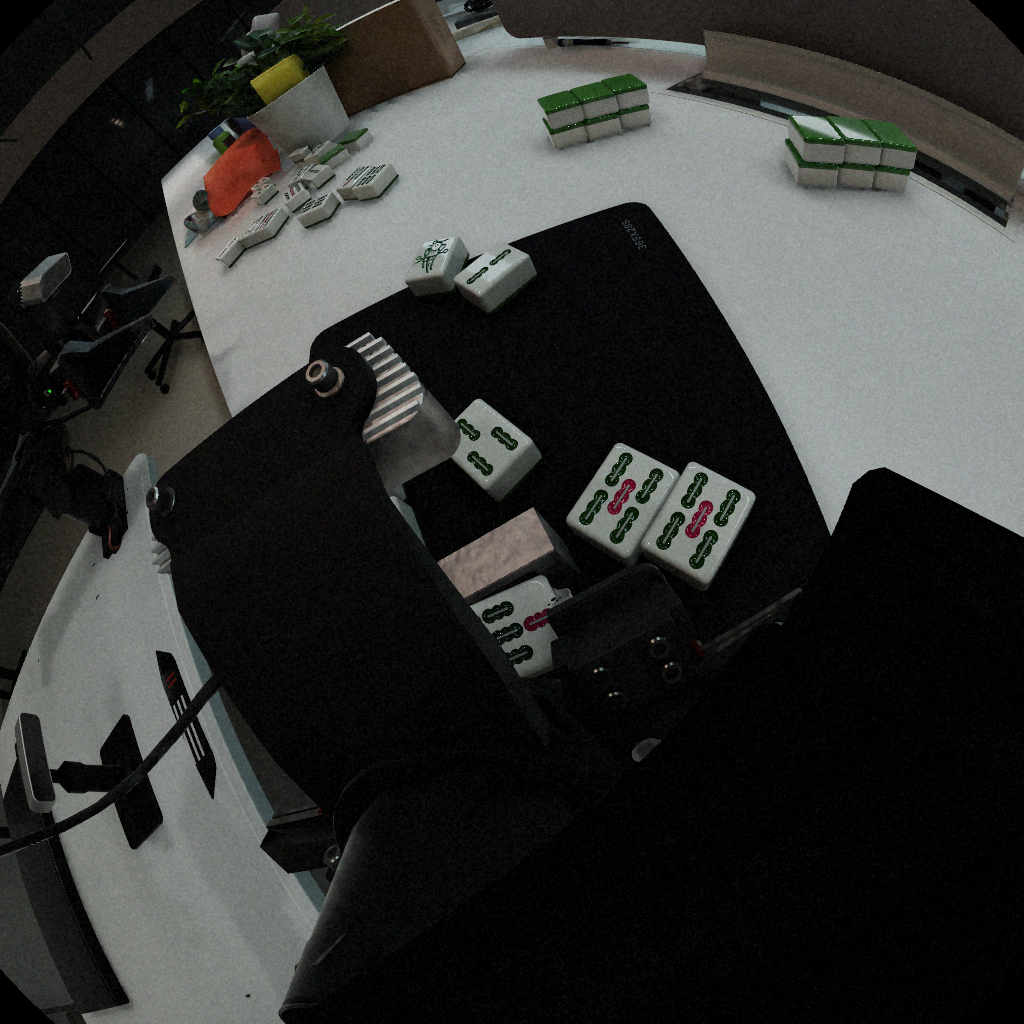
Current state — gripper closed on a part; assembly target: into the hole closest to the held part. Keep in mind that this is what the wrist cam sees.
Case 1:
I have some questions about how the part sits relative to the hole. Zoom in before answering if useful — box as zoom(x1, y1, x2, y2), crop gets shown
zoom(380, 500, 590, 710)
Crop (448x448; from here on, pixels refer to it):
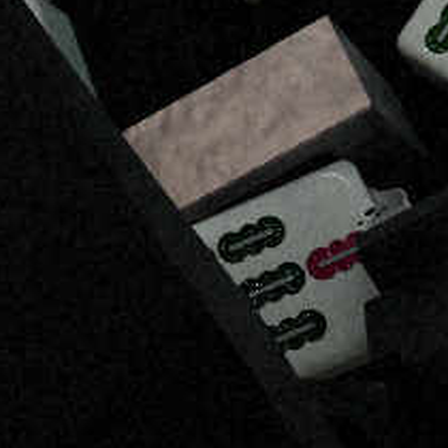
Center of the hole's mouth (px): [242, 218]
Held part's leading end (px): [245, 217]
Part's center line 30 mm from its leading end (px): [308, 364]
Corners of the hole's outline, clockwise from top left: [116, 261], [326, 149], [362, 174], [170, 275]
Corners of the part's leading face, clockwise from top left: [123, 251], [348, 152], [356, 185], [154, 274]
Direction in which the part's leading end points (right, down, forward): [-0.38, -0.81, 0.44]
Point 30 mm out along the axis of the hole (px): [303, 360]
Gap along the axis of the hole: 2 mm
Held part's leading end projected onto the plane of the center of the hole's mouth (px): [241, 208]
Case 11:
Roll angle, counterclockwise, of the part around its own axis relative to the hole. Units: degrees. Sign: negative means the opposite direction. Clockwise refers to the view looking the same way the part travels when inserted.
-13
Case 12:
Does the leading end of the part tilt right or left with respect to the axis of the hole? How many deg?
0 deg
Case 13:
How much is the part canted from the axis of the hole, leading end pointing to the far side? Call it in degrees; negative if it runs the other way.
-1
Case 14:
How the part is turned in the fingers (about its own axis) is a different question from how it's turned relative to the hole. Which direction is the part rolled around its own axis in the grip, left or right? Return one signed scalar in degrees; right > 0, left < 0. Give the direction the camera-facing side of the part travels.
12
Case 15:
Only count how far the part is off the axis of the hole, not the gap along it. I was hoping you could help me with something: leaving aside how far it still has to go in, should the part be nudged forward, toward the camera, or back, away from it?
back
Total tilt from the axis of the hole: 1 deg
